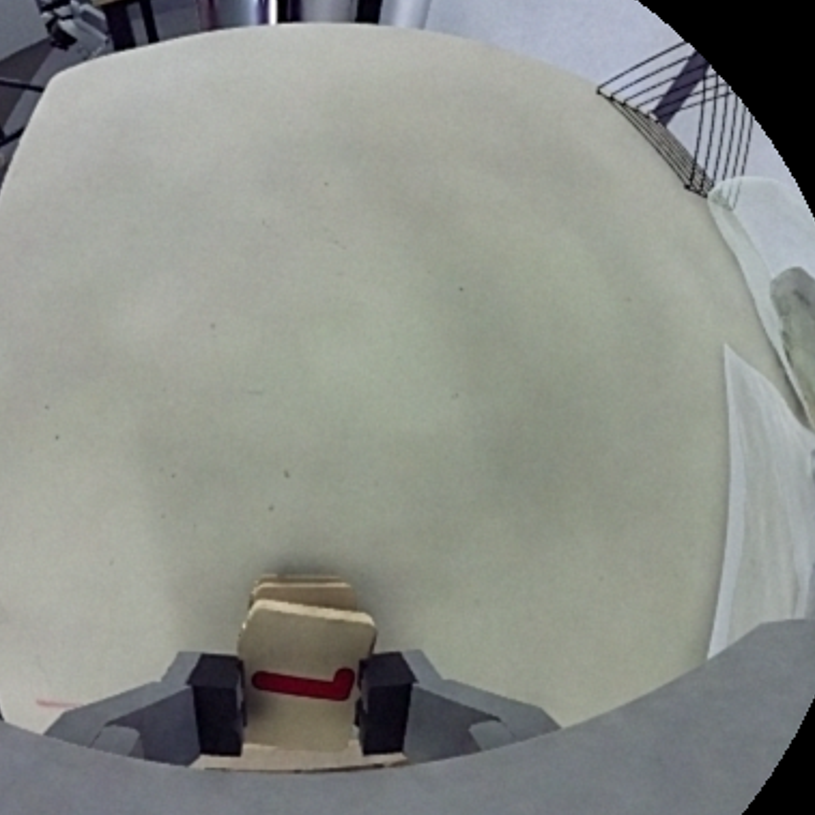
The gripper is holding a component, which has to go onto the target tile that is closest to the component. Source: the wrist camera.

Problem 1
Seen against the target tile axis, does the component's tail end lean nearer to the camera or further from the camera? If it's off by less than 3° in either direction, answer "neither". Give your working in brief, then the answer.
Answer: Leading end at (297, 676)
10 mm back along its center line: (298, 699)
If it were straight, that would be at (298, 692)
The difference has a component of 7.3 px further from the camera
At about 4.29 px/mm, that's 7.3 / 4.29 = 1.7 mm
Its tail end leans asin(1.7 / 10) = 10° that way, so its leading end points nearer to the camera
Answer: further
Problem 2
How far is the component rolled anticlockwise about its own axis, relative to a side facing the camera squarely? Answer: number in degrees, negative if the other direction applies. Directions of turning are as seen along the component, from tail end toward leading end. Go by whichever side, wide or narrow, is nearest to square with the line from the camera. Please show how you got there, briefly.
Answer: Across its leading end, its midline runs from (235, 666) to (358, 682)
Square to the camera, that would run from (235, 675) to (359, 673)
So it's rolled about 11° clockwise
Answer: -11
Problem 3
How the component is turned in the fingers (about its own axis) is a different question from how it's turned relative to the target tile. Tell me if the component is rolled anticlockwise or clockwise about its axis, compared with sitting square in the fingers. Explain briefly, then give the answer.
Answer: Across its leading end, its midline runs from (235, 666) to (358, 682)
Square in the fingers, that would run from (235, 674) to (359, 674)
So it's rolled about 9° clockwise
Answer: clockwise
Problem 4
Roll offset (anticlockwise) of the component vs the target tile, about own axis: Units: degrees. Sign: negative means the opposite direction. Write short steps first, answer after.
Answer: Across its leading end, its midline runs from (235, 666) to (358, 682)
Matched to the target tile, that would run from (235, 674) to (359, 674)
So it's rolled about 9° clockwise
Answer: -9
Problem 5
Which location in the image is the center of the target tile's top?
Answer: (302, 652)
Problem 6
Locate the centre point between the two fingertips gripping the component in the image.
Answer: (300, 679)
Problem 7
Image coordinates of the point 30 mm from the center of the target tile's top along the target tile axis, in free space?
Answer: (307, 696)
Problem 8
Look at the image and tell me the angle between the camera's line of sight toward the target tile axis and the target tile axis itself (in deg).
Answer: 17
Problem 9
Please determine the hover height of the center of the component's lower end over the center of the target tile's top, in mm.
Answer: 13.9
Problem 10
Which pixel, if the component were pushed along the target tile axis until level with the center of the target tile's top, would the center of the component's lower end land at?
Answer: (296, 658)
